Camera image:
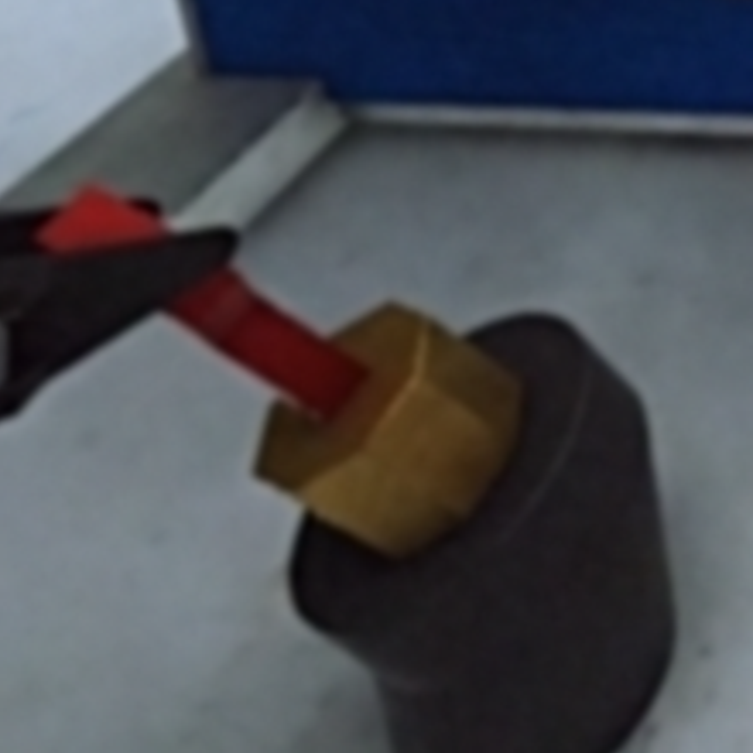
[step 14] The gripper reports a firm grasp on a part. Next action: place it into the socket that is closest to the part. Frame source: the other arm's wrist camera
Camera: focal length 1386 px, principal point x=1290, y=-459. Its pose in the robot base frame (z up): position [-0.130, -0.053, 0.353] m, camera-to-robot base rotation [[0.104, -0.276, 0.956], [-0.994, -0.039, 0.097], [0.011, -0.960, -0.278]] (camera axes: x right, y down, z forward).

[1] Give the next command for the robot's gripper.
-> Tilt the part's rear end 4.7° toward the top of the picture, pivoting on its leading end. Move the part 4 mm away from the viewer. Then push it straight in.

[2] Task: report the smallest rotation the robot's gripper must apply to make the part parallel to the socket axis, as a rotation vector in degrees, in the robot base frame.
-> [2, 4, -1]

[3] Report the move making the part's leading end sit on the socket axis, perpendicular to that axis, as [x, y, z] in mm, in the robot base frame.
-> [1.6, 3.2, -0.5]

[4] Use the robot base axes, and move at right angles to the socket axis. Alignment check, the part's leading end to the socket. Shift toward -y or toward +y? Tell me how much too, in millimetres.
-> 3 mm +y

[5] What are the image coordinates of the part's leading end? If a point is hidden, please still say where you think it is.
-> x=445, y=459

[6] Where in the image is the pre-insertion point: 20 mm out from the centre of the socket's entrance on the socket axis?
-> x=383, y=406

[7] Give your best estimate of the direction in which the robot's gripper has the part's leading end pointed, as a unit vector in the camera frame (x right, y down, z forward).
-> [0.33, 0.78, 0.53]

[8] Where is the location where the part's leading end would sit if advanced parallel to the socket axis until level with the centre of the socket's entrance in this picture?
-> x=450, y=464
